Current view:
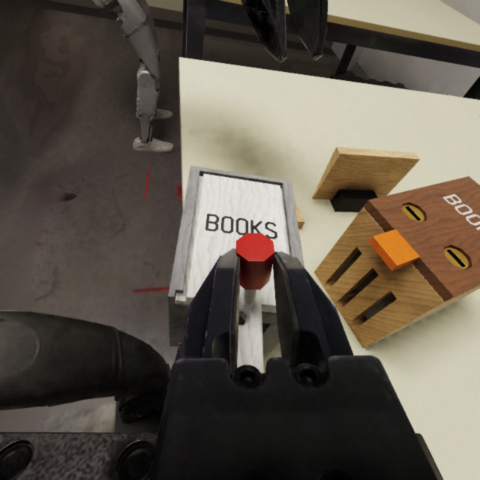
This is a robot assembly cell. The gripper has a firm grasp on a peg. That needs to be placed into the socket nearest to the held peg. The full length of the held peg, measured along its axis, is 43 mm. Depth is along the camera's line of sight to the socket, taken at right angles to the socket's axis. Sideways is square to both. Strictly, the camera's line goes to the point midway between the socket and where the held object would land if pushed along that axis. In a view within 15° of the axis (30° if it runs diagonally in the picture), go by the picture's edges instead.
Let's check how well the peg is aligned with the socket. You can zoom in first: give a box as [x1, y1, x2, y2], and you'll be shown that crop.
[190, 250, 290, 350]
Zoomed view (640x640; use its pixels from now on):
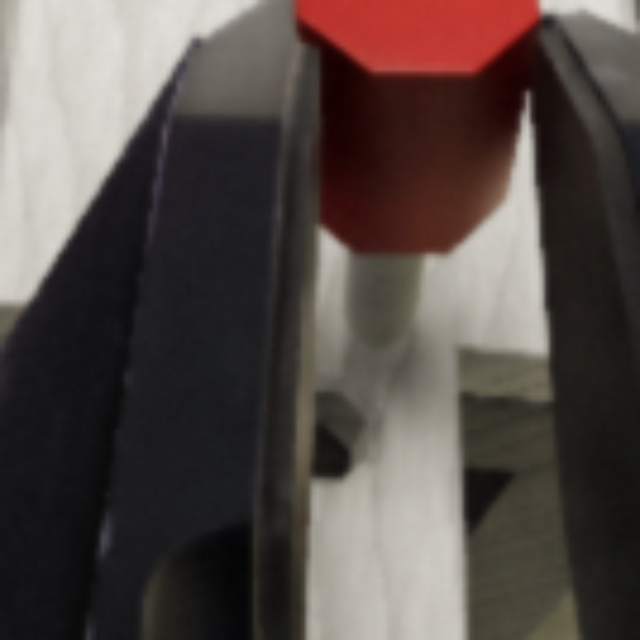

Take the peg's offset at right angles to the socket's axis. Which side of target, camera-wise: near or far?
Far.

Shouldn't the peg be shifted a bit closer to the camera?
Yes

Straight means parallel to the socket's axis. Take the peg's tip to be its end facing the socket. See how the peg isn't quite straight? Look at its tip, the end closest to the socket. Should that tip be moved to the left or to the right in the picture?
Left

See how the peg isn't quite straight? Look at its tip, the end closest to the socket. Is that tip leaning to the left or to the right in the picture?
Right

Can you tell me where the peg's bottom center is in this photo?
x=377, y=336

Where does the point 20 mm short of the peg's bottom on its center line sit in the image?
x=393, y=191

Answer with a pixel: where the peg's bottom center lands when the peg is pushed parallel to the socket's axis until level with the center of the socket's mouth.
x=369, y=352
